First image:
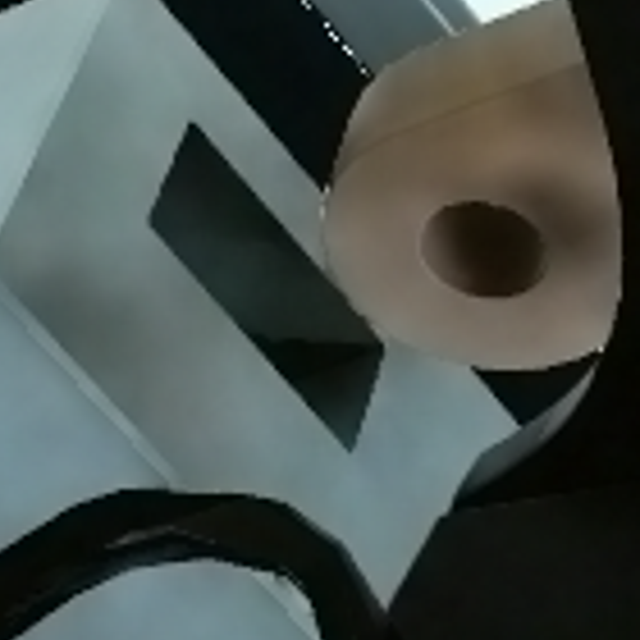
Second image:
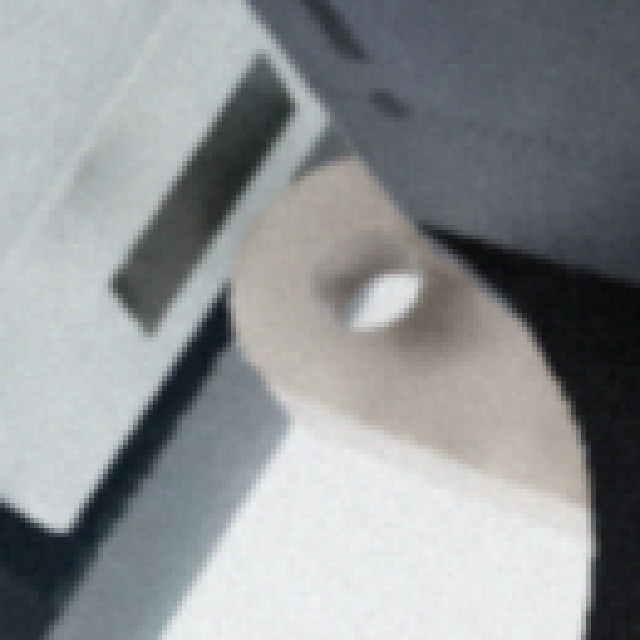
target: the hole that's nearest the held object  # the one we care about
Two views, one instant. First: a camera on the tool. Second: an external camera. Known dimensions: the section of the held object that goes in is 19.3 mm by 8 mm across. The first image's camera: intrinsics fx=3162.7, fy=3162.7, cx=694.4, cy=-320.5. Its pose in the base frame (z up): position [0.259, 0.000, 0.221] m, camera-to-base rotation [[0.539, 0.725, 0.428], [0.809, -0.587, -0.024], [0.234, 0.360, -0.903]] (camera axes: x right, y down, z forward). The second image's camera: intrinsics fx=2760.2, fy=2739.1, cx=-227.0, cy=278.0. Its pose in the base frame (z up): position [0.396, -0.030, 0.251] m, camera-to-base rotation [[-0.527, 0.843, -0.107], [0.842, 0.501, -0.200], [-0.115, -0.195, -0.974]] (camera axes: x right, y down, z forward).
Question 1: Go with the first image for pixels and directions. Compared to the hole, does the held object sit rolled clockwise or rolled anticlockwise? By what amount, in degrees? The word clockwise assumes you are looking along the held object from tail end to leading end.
0°
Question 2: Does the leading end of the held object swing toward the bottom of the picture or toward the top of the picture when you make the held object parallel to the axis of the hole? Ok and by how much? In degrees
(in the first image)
1° up
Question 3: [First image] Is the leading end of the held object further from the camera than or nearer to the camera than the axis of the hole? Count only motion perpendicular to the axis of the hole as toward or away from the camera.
Further
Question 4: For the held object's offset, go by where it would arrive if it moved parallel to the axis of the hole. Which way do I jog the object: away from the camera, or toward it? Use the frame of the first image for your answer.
toward
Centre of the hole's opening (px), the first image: (271, 287)
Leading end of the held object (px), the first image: (365, 259)
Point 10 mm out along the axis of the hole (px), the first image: (404, 234)
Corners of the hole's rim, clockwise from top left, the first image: (190, 117), (386, 346), (352, 456), (145, 222)
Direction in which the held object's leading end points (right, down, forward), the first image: [-0.83, 0.40, 0.39]
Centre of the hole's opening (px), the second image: (205, 194)
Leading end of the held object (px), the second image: (264, 250)
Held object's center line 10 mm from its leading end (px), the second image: (385, 303)
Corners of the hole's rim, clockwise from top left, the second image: (261, 46), (298, 108), (150, 339), (107, 285)
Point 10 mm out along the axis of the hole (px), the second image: (322, 245)
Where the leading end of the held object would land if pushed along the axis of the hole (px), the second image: (200, 221)
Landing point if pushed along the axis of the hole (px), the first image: (293, 287)
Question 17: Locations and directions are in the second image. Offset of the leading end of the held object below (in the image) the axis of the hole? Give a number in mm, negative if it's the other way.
1.9
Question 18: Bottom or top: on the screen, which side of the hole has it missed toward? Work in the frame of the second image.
bottom
